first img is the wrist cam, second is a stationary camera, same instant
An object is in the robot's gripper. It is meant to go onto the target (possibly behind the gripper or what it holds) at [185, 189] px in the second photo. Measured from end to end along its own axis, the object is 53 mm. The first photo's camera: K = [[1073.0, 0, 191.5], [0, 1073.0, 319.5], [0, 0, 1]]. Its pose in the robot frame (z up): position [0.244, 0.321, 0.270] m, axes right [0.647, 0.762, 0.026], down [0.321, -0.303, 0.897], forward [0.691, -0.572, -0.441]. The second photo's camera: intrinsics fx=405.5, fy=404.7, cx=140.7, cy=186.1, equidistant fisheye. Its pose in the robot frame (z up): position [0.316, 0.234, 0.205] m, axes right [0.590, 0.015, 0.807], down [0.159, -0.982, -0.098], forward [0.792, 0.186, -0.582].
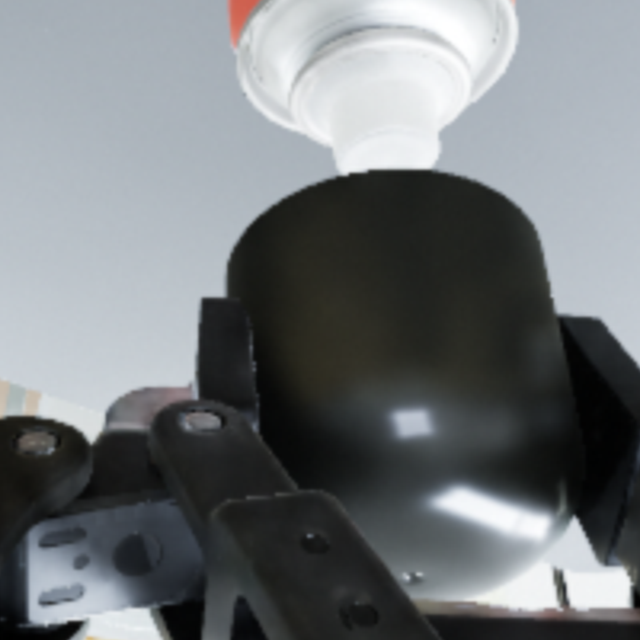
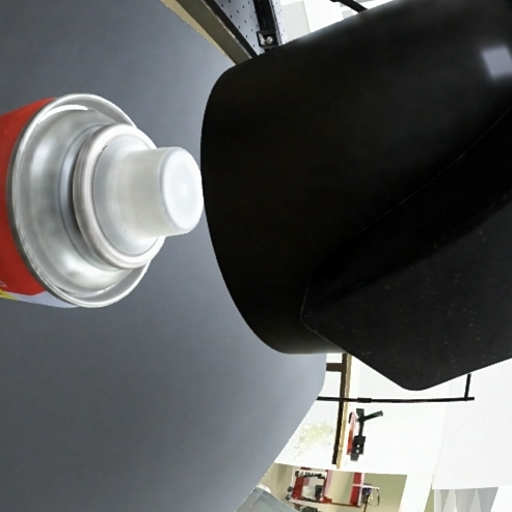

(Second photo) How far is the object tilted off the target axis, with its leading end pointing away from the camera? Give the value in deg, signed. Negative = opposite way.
10
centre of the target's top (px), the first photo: (387, 161)
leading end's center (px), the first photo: (381, 280)
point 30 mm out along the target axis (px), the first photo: (407, 317)
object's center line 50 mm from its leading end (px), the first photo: (409, 557)
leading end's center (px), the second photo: (291, 203)
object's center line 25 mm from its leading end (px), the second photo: (428, 171)
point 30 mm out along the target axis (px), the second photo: (336, 173)
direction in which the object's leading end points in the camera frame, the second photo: [-0.68, 0.21, 0.70]
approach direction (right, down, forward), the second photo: [-0.81, 0.10, 0.58]
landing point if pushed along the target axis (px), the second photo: (187, 212)
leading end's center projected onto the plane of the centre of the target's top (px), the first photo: (368, 173)
